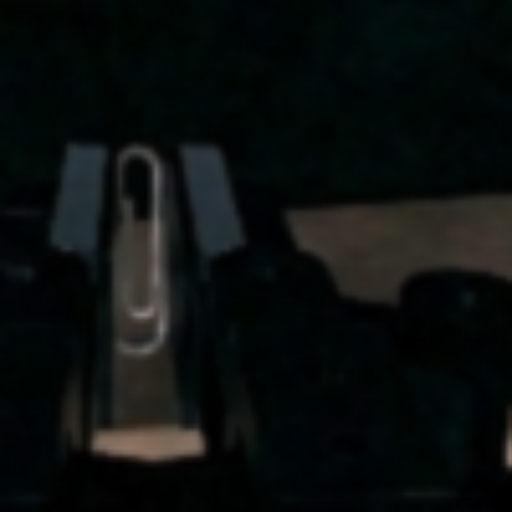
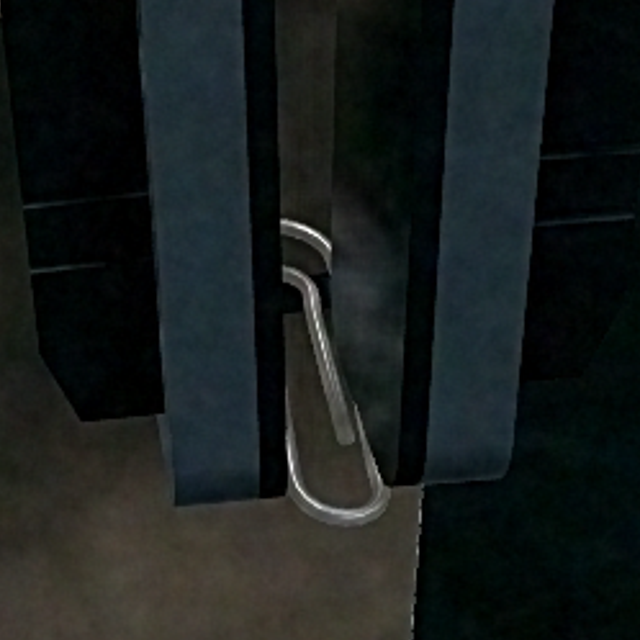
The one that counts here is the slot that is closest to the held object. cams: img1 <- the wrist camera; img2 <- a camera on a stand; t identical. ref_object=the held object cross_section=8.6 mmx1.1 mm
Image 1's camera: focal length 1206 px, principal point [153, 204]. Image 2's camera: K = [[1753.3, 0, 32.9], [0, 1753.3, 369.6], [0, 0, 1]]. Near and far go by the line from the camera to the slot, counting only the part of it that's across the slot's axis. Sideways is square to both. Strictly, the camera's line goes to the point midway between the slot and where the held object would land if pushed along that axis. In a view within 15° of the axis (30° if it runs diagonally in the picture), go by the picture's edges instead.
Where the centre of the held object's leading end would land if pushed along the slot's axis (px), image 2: [272, 212]
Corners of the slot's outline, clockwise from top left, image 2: [197, 291], [331, 274], [330, 306], [198, 322]
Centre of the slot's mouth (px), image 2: [264, 298]
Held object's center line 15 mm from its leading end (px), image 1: [139, 249]
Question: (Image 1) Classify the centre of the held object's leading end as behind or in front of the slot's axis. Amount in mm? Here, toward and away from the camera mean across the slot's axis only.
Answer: In front, 7.3 mm
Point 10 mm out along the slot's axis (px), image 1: [135, 277]
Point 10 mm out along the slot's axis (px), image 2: [297, 370]
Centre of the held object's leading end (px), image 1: [136, 354]
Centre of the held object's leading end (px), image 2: [276, 221]
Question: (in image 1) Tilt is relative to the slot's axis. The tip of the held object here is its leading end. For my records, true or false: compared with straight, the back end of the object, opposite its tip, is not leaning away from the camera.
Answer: False
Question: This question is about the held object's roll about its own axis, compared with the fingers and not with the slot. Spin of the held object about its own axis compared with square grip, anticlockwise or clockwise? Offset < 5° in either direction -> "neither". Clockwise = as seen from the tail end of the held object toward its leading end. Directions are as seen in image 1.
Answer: Clockwise
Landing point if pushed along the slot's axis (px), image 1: [137, 364]
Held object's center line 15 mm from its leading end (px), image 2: [304, 363]
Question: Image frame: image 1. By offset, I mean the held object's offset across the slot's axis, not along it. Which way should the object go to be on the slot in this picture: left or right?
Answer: right
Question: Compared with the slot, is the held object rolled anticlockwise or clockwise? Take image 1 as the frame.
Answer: Clockwise
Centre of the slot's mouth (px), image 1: [141, 340]
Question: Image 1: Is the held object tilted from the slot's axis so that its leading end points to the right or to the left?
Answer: Left
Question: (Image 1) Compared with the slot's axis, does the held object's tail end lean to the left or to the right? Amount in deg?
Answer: Right, 7.0°
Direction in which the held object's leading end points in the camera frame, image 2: [-0.02, -0.69, 0.72]
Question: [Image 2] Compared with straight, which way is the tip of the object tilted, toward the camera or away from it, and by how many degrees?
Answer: Toward the camera, 7.0°
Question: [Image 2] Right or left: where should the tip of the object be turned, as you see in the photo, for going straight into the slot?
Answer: left
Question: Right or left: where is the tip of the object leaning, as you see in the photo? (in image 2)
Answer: right
